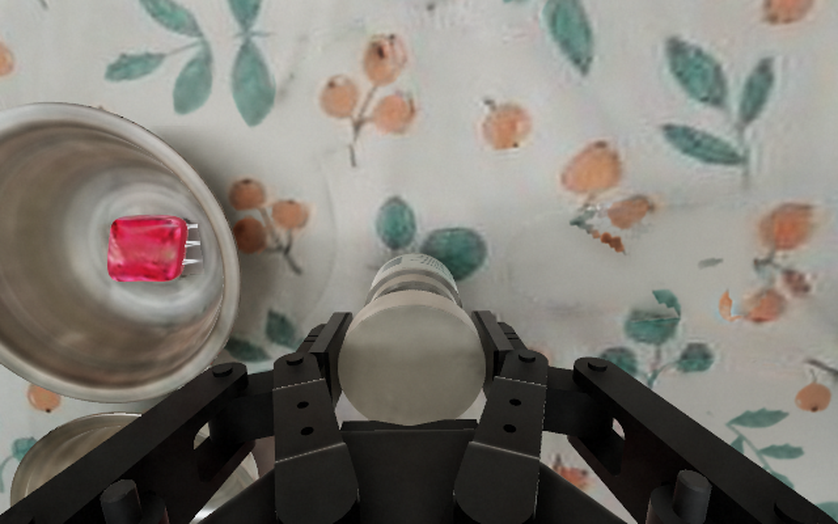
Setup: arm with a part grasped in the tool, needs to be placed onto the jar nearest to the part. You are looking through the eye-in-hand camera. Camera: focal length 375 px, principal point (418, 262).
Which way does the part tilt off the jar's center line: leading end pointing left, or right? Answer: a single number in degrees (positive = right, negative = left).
0
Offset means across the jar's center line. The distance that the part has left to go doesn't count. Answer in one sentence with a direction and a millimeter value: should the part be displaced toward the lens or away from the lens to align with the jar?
It should be displaced 1.7 mm away from the lens.
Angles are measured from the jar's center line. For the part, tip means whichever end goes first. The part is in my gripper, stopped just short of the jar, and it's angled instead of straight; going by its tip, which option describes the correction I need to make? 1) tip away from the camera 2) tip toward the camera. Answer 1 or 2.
1
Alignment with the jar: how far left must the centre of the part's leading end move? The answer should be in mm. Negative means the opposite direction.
0.0
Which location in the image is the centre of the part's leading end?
(412, 353)
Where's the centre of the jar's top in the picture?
(413, 326)
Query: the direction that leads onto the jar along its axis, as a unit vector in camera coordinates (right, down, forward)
[0.00, -0.23, 0.97]
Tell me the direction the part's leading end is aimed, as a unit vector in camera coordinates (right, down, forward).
[-0.01, -0.31, 0.95]
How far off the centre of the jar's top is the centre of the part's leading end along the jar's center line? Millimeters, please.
28.4 mm
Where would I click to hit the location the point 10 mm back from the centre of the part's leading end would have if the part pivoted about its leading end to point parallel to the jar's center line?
(411, 366)
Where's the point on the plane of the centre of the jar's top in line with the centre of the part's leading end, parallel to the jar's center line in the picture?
(413, 323)
